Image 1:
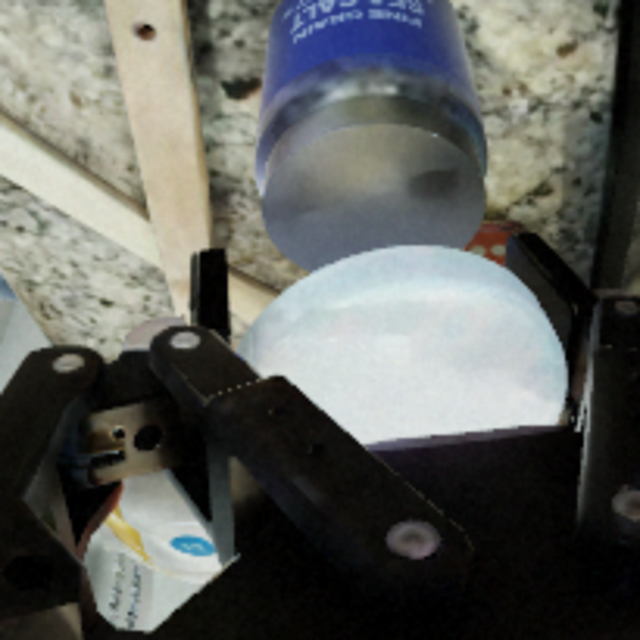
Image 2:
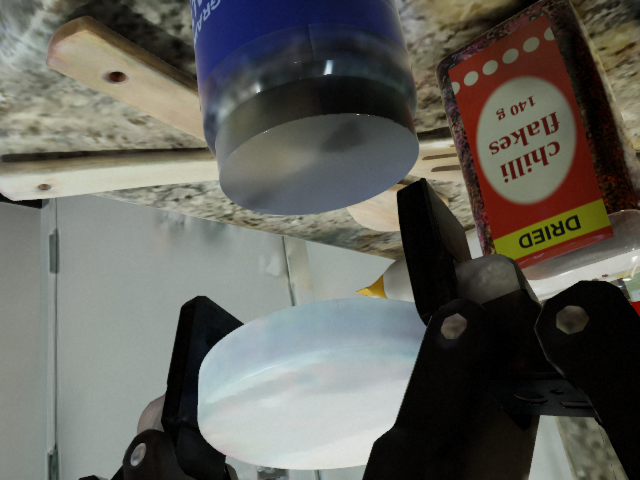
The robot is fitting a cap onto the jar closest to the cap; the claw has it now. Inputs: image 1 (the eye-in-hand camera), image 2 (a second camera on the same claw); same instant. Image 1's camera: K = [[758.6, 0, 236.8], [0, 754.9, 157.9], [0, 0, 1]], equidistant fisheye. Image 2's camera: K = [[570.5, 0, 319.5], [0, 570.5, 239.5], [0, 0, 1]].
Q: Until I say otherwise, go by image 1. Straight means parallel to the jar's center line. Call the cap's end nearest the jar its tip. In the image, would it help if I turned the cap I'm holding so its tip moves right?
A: Yes
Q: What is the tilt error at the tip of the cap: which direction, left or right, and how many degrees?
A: Left, 9°
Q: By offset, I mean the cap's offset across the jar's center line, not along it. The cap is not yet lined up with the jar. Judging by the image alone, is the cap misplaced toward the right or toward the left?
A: Toward the right
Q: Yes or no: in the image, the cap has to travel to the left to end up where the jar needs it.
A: Yes
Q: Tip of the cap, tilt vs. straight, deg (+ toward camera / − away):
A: -17°
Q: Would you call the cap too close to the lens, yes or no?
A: Yes
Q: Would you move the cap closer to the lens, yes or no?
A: No
